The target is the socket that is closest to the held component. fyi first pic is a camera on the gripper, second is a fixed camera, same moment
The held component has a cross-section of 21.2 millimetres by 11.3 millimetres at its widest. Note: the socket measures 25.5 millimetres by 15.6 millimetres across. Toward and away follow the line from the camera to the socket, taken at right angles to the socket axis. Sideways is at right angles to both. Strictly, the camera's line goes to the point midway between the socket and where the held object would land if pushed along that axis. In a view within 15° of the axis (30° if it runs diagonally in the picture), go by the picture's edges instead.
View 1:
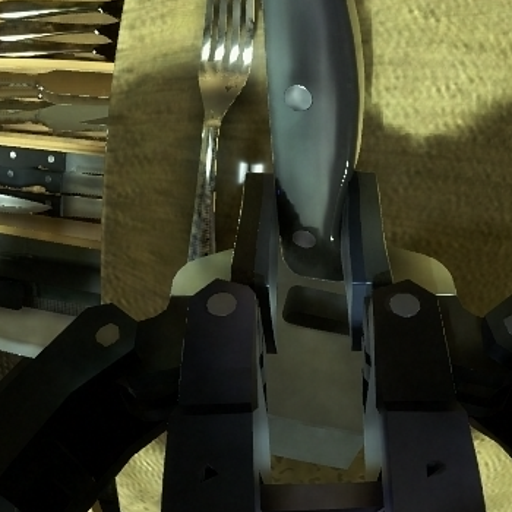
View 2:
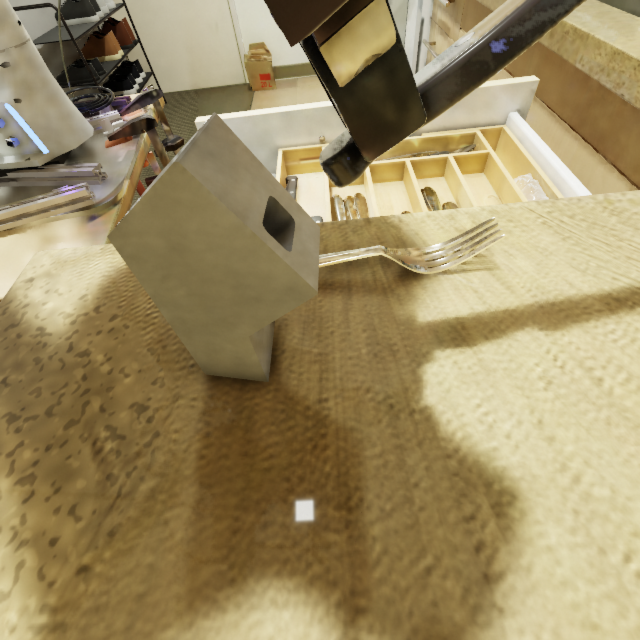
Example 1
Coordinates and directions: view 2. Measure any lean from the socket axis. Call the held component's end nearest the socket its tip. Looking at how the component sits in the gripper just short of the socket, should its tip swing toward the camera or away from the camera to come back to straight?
Its tip should swing 9° away from the camera.
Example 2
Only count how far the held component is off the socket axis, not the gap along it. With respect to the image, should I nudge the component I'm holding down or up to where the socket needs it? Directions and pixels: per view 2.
down
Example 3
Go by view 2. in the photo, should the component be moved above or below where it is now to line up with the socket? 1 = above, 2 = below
2
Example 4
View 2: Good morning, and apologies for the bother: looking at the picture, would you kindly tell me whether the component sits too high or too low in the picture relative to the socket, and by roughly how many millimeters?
Too high, by 3.4 mm
